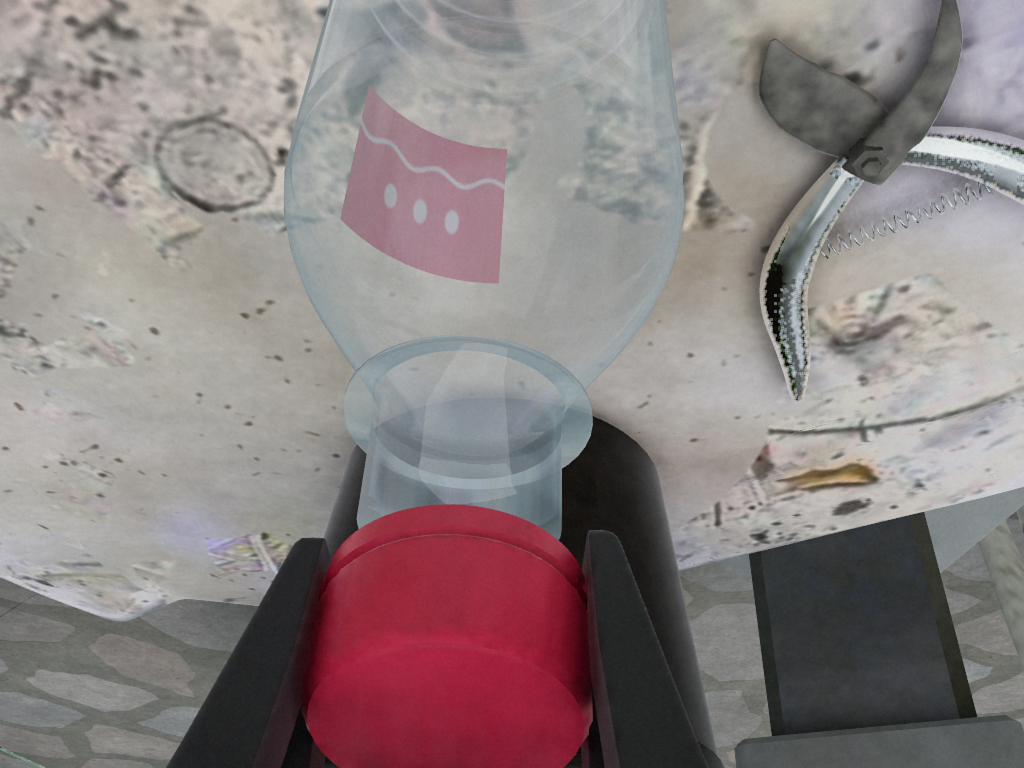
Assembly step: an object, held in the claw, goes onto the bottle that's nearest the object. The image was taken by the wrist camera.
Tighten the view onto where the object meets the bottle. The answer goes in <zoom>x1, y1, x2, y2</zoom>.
<zoom>220, 288, 700, 768</zoom>
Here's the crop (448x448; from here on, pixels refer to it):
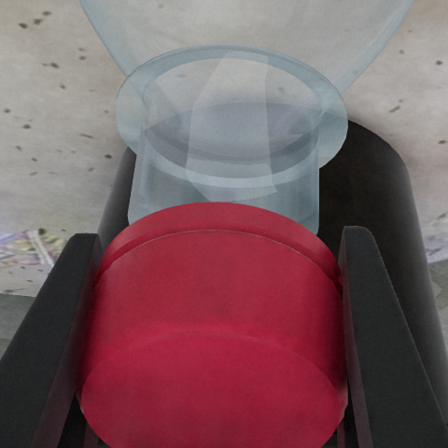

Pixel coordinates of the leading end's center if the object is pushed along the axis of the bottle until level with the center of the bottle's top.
(224, 239)

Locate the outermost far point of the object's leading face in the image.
(214, 362)

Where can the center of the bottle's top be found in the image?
(223, 224)

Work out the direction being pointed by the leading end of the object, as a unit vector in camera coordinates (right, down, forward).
[0.02, -0.62, 0.79]

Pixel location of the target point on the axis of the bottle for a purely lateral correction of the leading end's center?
(219, 274)

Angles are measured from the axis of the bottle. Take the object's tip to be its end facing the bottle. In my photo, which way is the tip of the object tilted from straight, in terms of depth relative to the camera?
Away from the camera

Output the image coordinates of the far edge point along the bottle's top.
(219, 268)

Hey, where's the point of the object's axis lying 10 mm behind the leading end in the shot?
(215, 353)

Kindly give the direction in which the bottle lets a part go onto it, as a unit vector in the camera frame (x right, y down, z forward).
[0.04, -0.79, 0.61]

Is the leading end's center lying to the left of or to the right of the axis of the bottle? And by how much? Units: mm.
0.3 mm right

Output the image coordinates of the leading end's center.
(220, 288)

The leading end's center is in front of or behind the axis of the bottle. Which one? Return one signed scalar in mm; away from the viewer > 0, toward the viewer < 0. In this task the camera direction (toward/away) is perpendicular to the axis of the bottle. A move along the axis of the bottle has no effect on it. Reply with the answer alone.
4.0

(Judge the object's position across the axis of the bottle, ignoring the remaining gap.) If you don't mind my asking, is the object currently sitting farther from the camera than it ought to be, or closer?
farther
